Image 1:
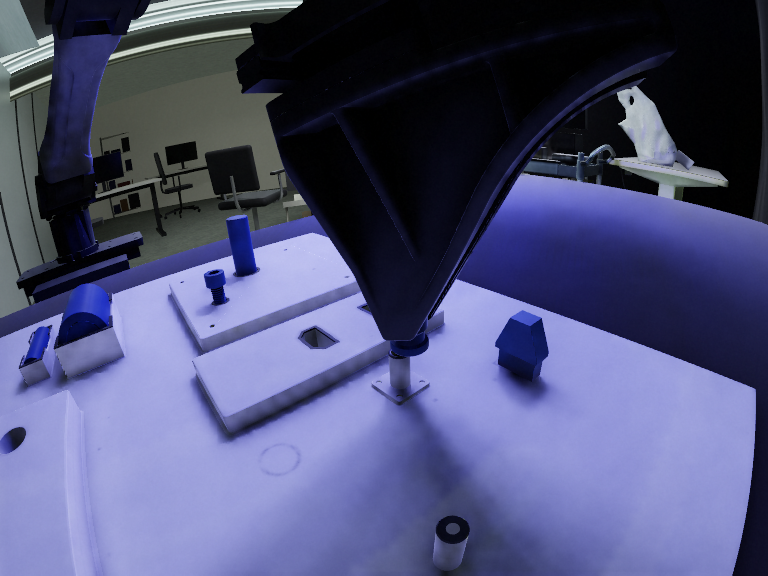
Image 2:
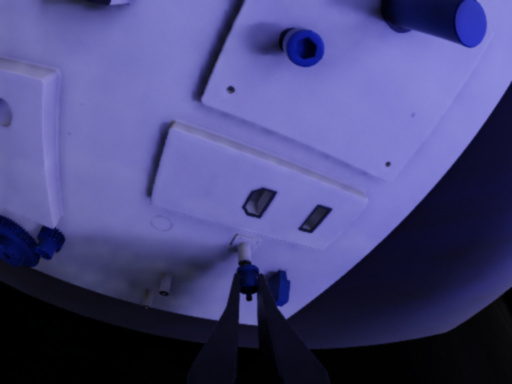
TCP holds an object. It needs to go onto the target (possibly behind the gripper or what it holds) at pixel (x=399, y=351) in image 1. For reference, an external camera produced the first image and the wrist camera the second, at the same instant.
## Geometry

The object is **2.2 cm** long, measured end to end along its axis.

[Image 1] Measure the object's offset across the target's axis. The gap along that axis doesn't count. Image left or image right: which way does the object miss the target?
Image right
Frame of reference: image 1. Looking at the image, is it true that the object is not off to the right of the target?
No
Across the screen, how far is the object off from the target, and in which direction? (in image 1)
4.1 mm to the right
